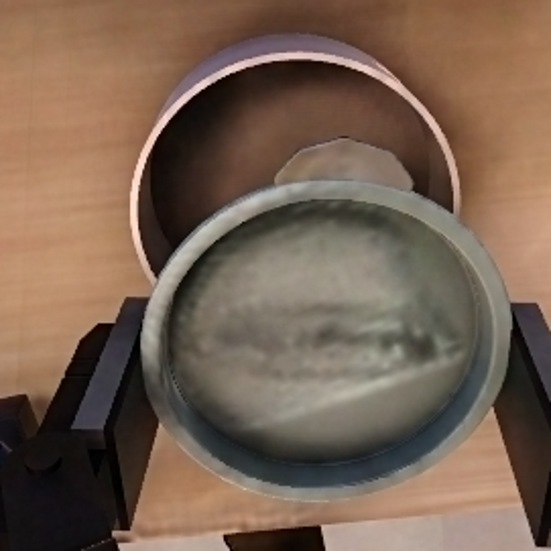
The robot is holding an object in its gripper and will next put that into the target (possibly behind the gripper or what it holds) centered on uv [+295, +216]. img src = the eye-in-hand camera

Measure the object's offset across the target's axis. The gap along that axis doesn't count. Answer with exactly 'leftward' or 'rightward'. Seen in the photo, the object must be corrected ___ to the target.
leftward
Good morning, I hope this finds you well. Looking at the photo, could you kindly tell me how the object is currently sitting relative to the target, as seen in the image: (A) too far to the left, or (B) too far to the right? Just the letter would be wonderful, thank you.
B
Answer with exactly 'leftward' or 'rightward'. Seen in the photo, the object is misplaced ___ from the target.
rightward
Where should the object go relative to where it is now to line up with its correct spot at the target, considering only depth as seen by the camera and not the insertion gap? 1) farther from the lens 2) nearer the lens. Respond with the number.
2
